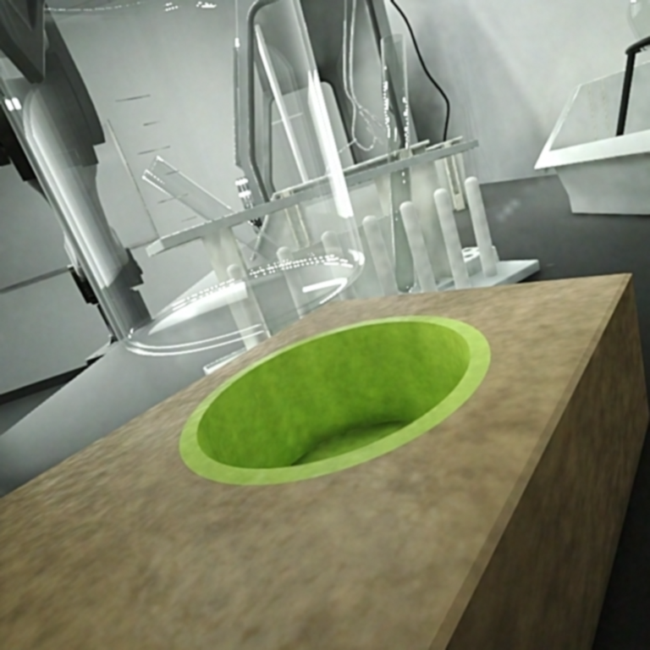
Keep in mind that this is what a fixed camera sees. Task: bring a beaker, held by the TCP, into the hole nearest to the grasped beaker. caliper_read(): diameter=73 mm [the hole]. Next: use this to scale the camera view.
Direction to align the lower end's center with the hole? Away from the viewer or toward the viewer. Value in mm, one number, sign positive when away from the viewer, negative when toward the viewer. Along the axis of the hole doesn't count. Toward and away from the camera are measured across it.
-18.7
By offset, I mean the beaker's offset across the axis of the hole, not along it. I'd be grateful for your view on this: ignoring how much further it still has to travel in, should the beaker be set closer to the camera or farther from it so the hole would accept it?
closer
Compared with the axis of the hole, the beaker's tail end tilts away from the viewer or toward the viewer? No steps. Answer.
toward
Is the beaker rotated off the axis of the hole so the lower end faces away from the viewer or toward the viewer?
away
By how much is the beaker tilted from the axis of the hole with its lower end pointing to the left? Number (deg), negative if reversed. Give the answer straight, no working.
1
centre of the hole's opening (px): x=329, y=377
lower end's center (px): x=248, y=301
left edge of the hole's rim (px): x=197, y=427
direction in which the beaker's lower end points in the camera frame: [0.28, 0.90, 0.34]
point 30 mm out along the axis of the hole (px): x=291, y=270
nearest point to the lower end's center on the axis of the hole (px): x=300, y=295
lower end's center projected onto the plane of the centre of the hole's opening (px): x=276, y=371
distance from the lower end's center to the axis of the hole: 23.1 mm
